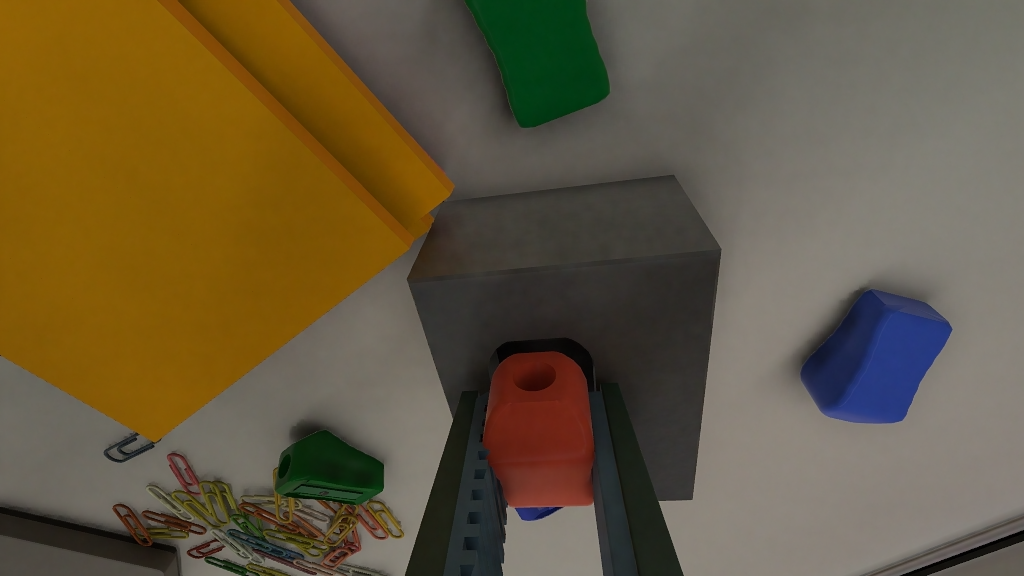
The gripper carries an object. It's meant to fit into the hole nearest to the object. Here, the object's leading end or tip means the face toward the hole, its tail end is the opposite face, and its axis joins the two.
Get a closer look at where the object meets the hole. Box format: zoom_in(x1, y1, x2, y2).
zoom_in(410, 270, 700, 560)
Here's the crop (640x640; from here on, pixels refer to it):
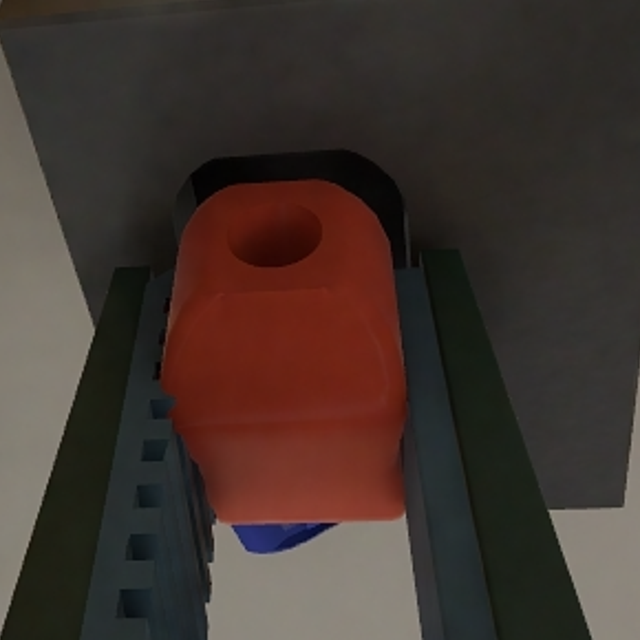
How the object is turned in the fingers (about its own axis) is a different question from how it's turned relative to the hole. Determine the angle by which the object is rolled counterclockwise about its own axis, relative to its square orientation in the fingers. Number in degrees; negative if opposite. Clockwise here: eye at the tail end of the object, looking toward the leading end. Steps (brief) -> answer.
Across its leading end, its midline runs from (195, 326) to (394, 317)
Square in the fingers, that would run from (195, 324) to (394, 318)
So it's rolled about 1° counterclockwise
=> 1
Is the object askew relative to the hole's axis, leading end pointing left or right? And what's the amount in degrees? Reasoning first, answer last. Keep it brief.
Leading end at (293, 321)
10 mm back along its center line: (293, 406)
If it were straight, that would be at (292, 410)
The difference has a component of 0.6 px right
At about 11.31 px/mm, that's 0.6 / 11.31 = 0.1 mm
Its tail end leans asin(0.1 / 10) = 1° that way, so its leading end points left
=> 1 degree left
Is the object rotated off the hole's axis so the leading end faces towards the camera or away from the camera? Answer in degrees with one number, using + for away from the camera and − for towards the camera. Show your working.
Leading end at (293, 321)
10 mm back along its center line: (293, 406)
If it were straight, that would be at (292, 410)
The difference has a component of 4.0 px towards the camera
At about 7.04 px/mm, that's 4.0 / 7.04 = 0.6 mm
Its tail end leans asin(0.6 / 10) = 3° that way, so its leading end points away from the camera
=> 3
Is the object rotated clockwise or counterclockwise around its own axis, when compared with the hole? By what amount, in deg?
1 degree clockwise
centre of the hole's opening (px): (300, 296)
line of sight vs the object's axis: 46 degrees
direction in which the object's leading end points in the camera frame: [0.06, -0.51, 0.86]
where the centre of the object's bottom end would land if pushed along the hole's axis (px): (294, 299)
